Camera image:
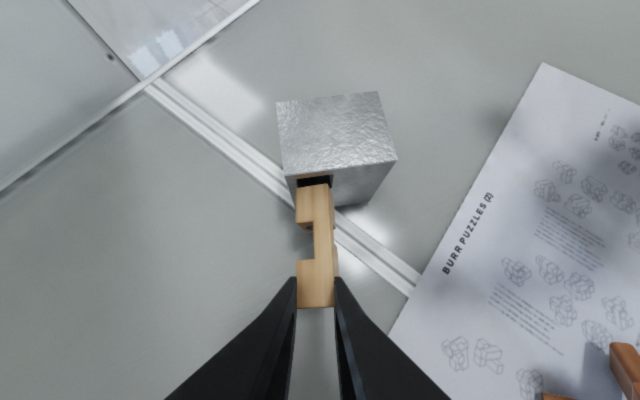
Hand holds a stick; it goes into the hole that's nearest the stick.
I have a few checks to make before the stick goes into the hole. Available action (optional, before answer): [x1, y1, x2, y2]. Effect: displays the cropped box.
[240, 170, 400, 330]
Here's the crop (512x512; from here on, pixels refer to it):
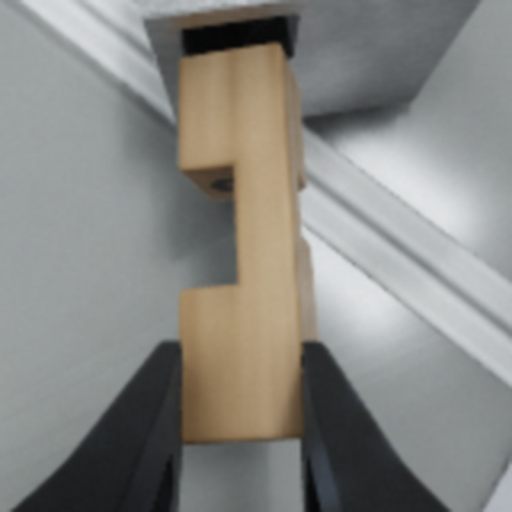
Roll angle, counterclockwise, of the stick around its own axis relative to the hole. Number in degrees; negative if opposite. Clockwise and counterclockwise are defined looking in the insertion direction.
13
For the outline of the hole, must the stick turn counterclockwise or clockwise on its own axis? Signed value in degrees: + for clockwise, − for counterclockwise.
13
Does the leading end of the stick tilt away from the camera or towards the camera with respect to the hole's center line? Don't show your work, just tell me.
Away
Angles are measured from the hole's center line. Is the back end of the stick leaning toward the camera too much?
Yes
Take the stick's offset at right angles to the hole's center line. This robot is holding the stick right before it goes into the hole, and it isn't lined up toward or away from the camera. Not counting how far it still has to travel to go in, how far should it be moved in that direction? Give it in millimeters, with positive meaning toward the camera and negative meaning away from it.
+5.2 mm
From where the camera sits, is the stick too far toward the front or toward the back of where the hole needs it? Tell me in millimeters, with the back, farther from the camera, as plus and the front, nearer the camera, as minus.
+5.2 mm
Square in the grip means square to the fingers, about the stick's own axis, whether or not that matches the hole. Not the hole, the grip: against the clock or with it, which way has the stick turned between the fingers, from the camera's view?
against
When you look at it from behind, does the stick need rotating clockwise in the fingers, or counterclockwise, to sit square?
clockwise
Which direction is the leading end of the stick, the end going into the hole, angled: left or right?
right
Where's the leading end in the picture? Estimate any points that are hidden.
(241, 70)
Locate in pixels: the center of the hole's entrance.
(239, 45)
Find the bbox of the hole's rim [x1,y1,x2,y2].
[176, 13, 300, 74]
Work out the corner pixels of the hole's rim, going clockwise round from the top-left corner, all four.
(176, 29), (300, 13), (293, 59), (187, 74)
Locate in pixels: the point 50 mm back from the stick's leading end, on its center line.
(252, 355)
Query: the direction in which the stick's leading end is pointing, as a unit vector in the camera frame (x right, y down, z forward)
[-0.04, -0.90, 0.43]
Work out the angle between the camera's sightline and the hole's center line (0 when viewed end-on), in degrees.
67 degrees
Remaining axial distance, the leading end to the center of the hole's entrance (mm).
2.9 mm
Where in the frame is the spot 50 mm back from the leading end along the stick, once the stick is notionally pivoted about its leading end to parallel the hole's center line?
(285, 354)
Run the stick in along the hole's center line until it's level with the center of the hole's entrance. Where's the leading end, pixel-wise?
(239, 56)
